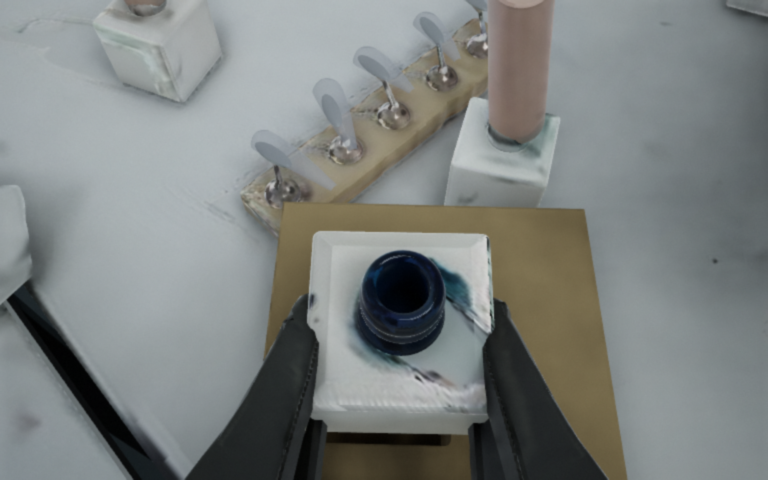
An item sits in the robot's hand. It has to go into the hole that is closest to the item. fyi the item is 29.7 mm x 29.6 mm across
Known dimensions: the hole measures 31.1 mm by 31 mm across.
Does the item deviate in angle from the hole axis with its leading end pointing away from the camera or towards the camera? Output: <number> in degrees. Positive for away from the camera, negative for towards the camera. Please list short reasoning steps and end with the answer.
If it were straight, the item would be seen about 20° from end-on
It's seen about 14° from end-on
Its back end leans 20 - 14 = 6° towards the camera, so its leading end points away from the camera
=> 6
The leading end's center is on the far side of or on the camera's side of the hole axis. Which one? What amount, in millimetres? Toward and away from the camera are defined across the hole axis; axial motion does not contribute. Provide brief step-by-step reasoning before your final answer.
Leading end at (397, 356), hole at (381, 374)
Gap along the axis ≈ 21.6 mm
Pushed straight in, it lands at (394, 388)
Its miss has a component of 13.3 px towards the camera
Scale that way ≈ 4.29 px/mm
Offset = 13.3 / 4.29 = 3.1 mm
=> 3.1 mm to the camera's side
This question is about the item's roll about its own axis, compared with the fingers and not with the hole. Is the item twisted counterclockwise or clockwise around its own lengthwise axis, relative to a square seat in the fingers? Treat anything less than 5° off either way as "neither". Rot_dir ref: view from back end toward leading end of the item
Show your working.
Across its leading end, its midline runs from (322, 354) to (472, 357)
Square in the fingers, that would run from (322, 354) to (472, 358)
So it's rolled about 0°
=> neither
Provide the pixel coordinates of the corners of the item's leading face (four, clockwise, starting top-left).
(326, 284), (470, 286), (475, 435), (317, 432)
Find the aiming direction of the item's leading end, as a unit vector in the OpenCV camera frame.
[0.00, 0.40, 0.91]
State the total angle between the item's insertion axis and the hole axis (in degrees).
6
